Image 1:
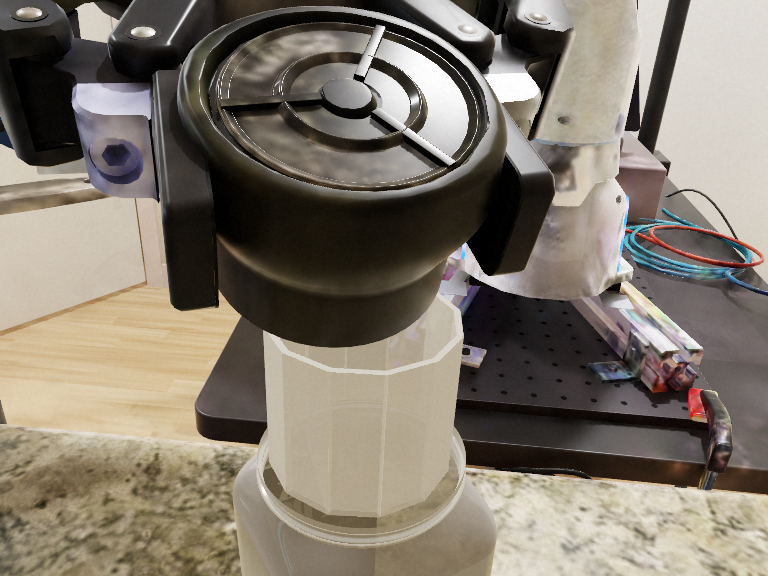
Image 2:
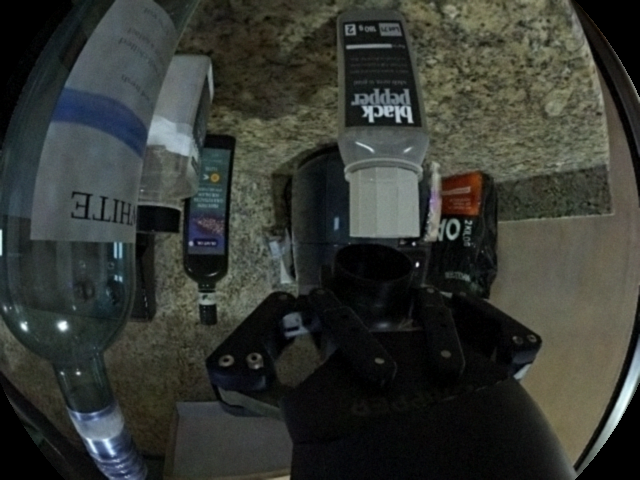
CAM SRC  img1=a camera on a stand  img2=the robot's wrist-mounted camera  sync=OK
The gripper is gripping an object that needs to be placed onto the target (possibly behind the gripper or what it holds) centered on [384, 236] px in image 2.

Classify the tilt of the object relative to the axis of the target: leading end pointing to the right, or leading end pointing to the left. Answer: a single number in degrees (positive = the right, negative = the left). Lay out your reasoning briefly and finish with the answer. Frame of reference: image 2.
Leading end at (374, 259)
30 mm back along its center line: (367, 301)
If it were straight, that would be at (372, 311)
The difference has a component of 6.2 px to the left
At about 1.65 px/mm, that's 6.2 / 1.65 = 3.8 mm
Its rear end leans asin(3.8 / 30) = 7° that way, so its leading end points to the right
Final answer: 7

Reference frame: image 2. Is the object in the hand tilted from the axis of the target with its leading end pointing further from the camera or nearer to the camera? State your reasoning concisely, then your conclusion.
If it were straight, the object would be seen about 93° from end-on
It's seen about 118° from end-on
Its rear end leans 118 - 93 = 25° further from the camera, so its leading end points nearer to the camera
Final answer: Nearer

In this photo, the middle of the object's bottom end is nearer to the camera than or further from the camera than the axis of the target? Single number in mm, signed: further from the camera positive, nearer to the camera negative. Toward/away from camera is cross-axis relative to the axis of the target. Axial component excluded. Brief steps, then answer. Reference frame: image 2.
Image 2: leading end at (374, 259), target at (384, 236)
Image 1: leading end at (328, 252), target at (364, 317)
Let g be the gap along the axis, d the offset away from image 2's camera, and s the offset to the right in image 2
s ≈ -5.2 mm
In image 2 it looks 13.1 mm out along the axis: 1.0 g + 0.04 d = 13.1
In image 1 it looks -7.8 mm across the axis (right is positive): 0.52 d + 0.85 s = -7.8
Solving: g = 13.4 mm, d = -6.5 mm
Final answer: -6.5
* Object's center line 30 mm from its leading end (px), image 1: (344, 138)
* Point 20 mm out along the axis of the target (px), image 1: (367, 228)
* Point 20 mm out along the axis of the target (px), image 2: (383, 270)
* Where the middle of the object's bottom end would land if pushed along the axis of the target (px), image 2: (375, 235)
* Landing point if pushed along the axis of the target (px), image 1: (327, 310)

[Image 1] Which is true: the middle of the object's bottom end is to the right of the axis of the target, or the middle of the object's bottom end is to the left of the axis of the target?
Left

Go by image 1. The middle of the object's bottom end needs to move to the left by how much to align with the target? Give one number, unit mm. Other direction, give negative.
-7.7
